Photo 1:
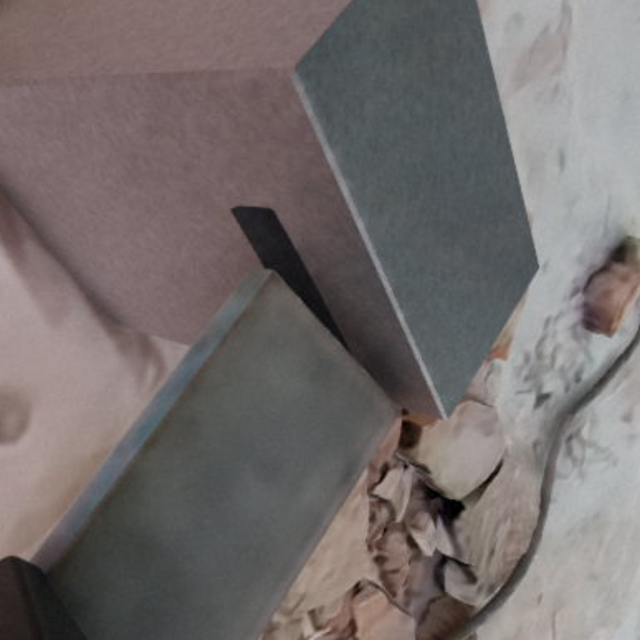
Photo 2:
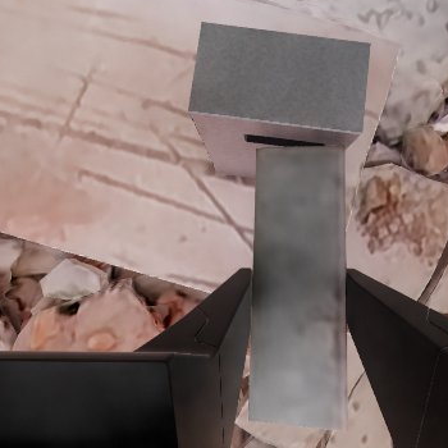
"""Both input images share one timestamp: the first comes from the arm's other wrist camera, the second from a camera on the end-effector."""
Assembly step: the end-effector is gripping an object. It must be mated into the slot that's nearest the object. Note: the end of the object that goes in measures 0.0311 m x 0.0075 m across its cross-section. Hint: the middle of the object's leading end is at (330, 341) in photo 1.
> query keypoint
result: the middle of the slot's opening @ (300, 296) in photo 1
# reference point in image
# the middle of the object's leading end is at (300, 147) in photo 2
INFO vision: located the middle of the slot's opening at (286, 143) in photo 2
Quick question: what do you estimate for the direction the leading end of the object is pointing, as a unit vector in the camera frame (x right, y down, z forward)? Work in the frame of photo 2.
[0.01, -1.00, 0.00]

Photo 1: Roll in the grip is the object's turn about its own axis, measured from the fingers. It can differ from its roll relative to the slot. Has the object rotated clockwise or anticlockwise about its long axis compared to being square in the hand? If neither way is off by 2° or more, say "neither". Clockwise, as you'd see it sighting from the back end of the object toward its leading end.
Anticlockwise

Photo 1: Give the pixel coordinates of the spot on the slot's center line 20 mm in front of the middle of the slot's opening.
(216, 410)

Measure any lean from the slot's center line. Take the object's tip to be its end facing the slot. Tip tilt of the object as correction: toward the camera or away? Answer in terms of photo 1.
As correction, the tip should be tilted 9° away from the camera.

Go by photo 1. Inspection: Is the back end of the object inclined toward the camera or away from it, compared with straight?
The back end is inclined 9° away from the camera.

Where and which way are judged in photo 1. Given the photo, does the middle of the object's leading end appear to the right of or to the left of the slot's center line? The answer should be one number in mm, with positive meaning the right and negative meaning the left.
6.8

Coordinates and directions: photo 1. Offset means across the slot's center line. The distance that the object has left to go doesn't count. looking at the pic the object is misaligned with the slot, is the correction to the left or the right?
to the left

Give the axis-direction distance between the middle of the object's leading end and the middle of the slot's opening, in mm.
2.8

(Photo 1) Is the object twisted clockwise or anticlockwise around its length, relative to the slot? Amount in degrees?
11° anticlockwise

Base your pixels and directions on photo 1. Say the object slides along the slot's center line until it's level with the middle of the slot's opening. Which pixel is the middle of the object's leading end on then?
(341, 325)

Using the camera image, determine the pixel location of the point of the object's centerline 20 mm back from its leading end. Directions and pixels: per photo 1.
(246, 463)

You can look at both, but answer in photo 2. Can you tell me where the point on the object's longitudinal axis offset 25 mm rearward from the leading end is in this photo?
(299, 217)

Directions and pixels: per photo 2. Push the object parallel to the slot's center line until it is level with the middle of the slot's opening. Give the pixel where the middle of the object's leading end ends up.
(300, 140)

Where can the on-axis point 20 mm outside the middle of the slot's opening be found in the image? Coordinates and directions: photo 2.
(280, 195)

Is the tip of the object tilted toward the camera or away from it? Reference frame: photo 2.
toward

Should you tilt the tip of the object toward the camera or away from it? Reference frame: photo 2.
away
